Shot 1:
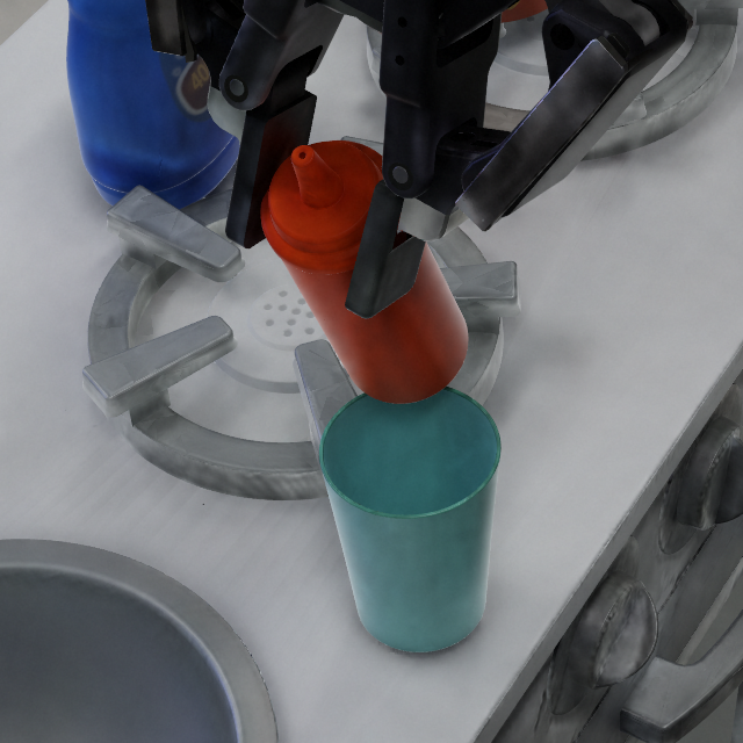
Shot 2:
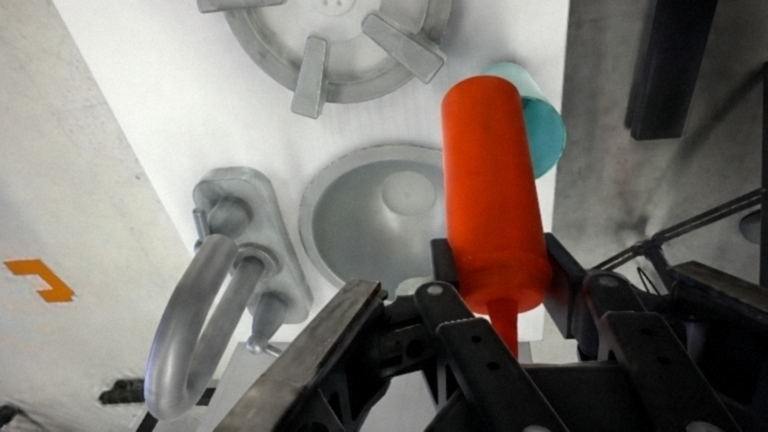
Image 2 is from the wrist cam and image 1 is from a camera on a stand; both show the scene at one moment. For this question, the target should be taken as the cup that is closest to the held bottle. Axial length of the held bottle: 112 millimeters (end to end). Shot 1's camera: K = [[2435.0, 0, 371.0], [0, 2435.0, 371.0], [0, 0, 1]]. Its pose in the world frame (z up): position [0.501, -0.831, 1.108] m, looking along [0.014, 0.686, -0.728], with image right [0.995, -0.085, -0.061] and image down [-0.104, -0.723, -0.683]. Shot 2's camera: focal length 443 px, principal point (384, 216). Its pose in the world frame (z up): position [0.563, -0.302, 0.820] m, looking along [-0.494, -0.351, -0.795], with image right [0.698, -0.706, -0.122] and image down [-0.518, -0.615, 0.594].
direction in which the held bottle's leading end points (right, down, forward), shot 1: [0.23, 0.39, 0.89]
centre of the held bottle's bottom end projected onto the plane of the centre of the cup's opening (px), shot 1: (407, 367)
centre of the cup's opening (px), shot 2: (513, 144)
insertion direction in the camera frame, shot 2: [0.12, -0.59, 0.80]
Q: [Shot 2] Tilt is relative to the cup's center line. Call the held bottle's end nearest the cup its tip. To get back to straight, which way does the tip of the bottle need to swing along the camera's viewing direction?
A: Away from the camera
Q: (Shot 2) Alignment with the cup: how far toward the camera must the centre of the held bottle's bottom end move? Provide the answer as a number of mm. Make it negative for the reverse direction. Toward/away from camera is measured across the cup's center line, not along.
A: -27.3
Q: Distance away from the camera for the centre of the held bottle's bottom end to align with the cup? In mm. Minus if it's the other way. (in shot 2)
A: 27.3
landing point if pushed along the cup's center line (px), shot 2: (478, 98)
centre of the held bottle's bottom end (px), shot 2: (479, 105)
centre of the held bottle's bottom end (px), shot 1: (406, 346)
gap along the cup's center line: 8.3 mm
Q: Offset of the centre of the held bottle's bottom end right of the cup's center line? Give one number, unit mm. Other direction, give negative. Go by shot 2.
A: -11.5
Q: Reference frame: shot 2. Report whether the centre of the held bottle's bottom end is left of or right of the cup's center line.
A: left
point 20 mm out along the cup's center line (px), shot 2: (518, 164)
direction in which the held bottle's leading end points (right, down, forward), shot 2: [0.04, -0.85, 0.53]
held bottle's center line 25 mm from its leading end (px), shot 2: (484, 147)
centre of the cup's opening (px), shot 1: (409, 447)
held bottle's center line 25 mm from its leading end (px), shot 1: (385, 308)
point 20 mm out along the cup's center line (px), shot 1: (406, 397)
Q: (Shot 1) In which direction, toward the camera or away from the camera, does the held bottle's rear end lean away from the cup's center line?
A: toward
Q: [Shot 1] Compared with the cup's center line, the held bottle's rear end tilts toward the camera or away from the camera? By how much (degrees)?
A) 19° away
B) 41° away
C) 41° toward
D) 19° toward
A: D
